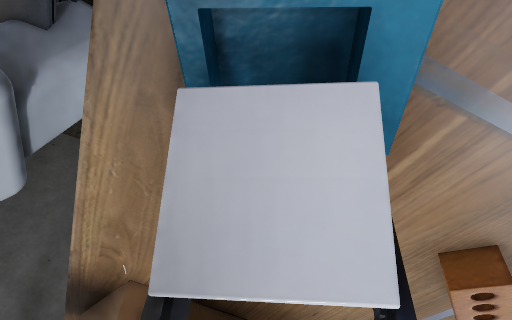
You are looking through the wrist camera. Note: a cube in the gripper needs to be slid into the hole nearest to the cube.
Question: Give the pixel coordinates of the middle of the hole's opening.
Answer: (281, 81)
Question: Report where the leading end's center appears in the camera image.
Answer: (280, 128)
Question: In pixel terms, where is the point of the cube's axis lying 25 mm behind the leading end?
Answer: (278, 186)
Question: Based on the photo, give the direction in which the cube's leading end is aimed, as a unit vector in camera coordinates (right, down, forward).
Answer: [0.04, -0.94, 0.35]
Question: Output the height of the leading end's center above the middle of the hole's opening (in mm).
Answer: 33 mm
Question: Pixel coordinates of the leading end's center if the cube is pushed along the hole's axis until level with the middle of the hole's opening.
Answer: (281, 81)
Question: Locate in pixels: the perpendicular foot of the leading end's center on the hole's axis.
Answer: (279, 128)
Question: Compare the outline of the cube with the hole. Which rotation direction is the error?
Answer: Counterclockwise
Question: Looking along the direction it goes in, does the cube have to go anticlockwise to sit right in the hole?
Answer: No
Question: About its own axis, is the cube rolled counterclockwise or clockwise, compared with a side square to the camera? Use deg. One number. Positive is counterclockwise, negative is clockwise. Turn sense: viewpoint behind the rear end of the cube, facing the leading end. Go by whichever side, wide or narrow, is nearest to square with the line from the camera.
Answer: 4
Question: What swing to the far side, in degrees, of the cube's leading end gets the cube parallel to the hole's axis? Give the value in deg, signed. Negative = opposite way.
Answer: 22
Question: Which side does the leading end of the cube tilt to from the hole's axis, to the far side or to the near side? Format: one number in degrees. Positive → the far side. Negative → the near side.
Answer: -22
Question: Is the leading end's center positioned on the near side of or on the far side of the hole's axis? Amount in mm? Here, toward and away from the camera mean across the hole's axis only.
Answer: 0 mm
